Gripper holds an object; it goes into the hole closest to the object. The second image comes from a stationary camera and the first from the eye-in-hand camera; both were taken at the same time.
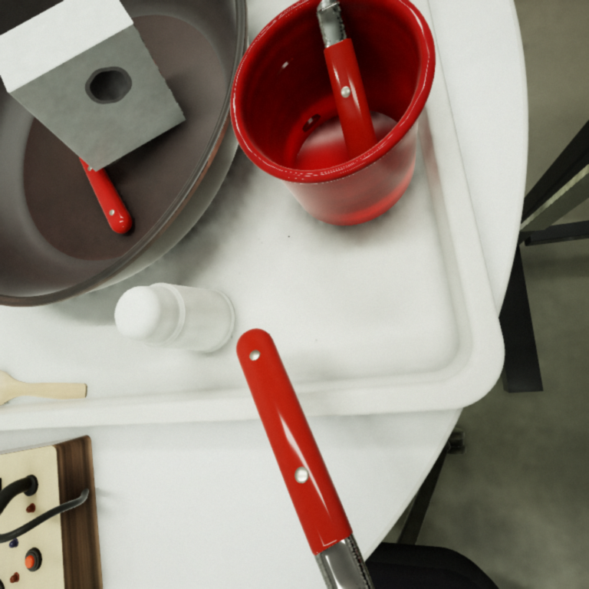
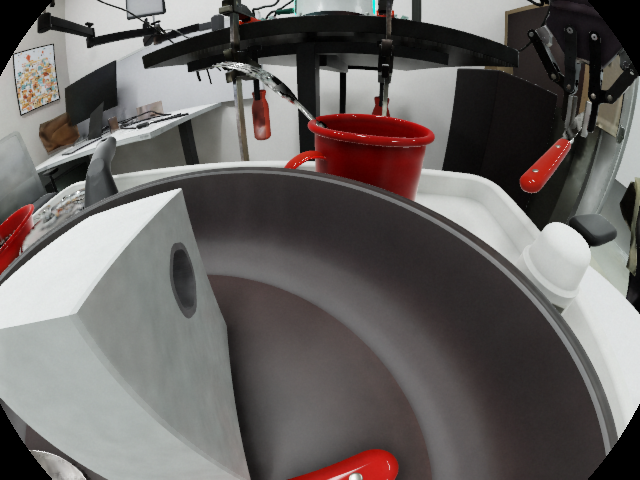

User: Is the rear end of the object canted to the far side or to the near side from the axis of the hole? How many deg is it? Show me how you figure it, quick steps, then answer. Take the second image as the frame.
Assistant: Leading end at (525, 188)
50 mm back along its center line: (551, 159)
If it were straight, that would be at (547, 183)
The difference has a component of 11.1 px to the near side
At about 1.04 px/mm, that's 11.1 / 1.04 = 10.7 mm
Its rear end leans asin(10.7 / 50) = 12° that way, so its leading end points to the far side
So: near side, 12°

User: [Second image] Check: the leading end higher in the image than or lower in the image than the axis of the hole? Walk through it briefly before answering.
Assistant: Leading end at (525, 188), hole at (184, 278)
Gap along the axis ≈ 189.8 mm
Pushed straight in, it lands at (182, 270)
Its miss has a component of 8.3 px toward the top of the picture
Scale that way ≈ 3.22 px/mm
Offset = 8.3 / 3.22 = 2.6 mm
So: higher

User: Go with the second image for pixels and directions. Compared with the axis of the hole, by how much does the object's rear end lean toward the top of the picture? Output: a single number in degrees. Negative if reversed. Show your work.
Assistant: Leading end at (525, 188)
50 mm back along its center line: (551, 159)
If it were straight, that would be at (547, 183)
The difference has a component of 21.4 px toward the top of the picture
At about 1.28 px/mm, that's 21.4 / 1.28 = 16.7 mm
Its rear end leans asin(16.7 / 50) = 20° that way, so its leading end points toward the bottom of the picture
So: 20

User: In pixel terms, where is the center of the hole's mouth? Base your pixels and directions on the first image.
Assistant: (109, 85)

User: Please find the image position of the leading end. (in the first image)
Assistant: (249, 332)

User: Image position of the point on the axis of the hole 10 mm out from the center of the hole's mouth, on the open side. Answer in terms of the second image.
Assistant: (213, 270)

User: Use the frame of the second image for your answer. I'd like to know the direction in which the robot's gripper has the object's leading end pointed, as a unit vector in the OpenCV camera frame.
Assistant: [-0.84, 0.55, -0.05]

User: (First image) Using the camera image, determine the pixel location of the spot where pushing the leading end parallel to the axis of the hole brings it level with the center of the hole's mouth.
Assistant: (108, 81)

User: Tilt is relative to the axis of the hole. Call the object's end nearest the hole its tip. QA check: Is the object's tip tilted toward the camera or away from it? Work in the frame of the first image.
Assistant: The tip is tilted 23° away from the camera.

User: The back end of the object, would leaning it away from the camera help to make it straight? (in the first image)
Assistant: Yes
